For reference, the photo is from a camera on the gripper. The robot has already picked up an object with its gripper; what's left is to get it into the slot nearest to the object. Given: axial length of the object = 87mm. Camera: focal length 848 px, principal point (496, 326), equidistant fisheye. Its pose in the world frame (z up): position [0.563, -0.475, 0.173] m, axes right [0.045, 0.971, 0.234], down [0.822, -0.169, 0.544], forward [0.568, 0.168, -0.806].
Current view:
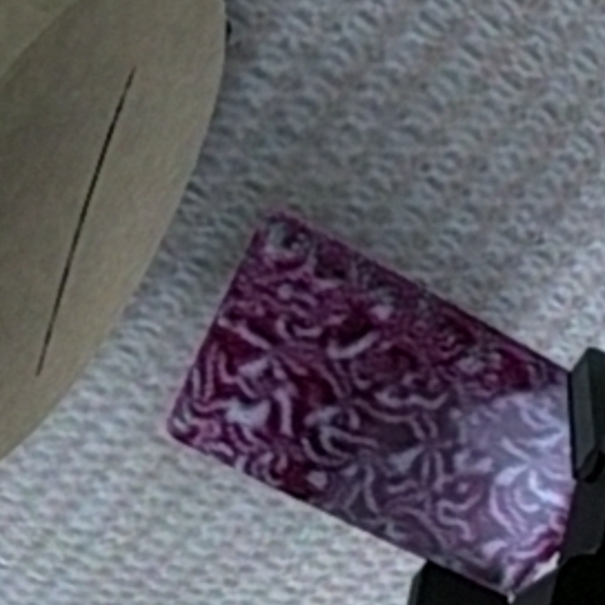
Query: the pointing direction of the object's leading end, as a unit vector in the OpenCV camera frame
[-0.85, -0.47, -0.22]
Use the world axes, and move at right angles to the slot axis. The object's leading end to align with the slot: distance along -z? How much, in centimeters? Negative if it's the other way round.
-2.5
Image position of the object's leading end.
(209, 326)
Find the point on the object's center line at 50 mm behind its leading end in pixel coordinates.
(432, 445)
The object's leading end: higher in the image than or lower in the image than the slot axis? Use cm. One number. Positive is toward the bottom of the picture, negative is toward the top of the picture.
0.3
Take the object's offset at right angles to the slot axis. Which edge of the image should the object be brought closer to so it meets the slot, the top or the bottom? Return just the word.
top
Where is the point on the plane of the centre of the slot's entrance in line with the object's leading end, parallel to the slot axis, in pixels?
(124, 278)
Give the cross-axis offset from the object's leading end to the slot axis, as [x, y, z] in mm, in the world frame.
[-22.7, 2.0, 25.4]
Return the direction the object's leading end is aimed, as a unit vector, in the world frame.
[-0.55, -0.79, -0.28]
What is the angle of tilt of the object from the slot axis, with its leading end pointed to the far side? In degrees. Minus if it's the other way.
-6
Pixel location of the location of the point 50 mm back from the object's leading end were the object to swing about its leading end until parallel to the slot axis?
(436, 448)
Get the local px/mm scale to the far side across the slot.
2.2
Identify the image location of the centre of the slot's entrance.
(77, 234)
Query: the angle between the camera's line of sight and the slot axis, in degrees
68 deg
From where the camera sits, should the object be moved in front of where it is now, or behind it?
in front
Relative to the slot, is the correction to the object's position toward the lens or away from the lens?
Toward the lens
